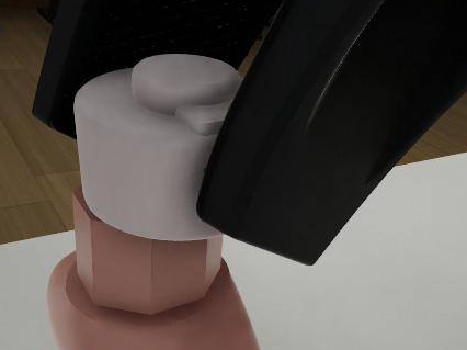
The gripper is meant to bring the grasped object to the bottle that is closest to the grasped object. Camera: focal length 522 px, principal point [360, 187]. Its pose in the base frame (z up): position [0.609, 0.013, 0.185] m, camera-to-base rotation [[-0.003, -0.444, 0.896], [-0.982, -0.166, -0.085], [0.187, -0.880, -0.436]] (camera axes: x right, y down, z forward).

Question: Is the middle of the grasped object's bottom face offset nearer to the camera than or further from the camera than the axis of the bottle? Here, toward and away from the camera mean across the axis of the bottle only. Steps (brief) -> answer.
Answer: Leading end at [184, 191], bottle at [151, 192]
Gap along the axis ≈ 1.0 mm
Pushed straight on, it lands at [184, 197]
Its miss has a component of 5.0 px nearer to the camera
Scale that way ≈ 3.41 px/mm
Offset = 5.0 / 3.41 = 1.5 mm
Final answer: Nearer

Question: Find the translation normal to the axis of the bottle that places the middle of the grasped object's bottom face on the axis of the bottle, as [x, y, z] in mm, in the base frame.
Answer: [0.1, 4.6, 0.0]

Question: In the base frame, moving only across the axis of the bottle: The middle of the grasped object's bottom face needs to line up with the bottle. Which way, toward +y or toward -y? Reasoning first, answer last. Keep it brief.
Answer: Move to the right ≈ -4.4 mm, along [0.29, -0.96, 0.00]
Move further from the camera ≈ 1.5 mm, along [0.96, 0.29, 0.00]
y: -4.4 × -0.96 + 1.5 × 0.29 = 4.7 mm
Final answer: +y

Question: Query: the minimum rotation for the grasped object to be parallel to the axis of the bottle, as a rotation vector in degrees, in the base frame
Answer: [1, 3, 0]

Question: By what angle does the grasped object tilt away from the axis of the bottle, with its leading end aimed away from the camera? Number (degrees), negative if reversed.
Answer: 2

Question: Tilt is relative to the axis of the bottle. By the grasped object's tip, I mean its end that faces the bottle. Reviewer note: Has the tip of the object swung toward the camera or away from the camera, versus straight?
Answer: The tip has swung 2° away from the camera.

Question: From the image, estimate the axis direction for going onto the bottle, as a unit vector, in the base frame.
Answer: [0.00, 0.00, -1.00]
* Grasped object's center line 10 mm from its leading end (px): [184, 127]
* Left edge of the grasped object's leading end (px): [84, 192]
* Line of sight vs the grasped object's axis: 59°
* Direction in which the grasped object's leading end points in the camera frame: [-0.16, 0.86, 0.48]
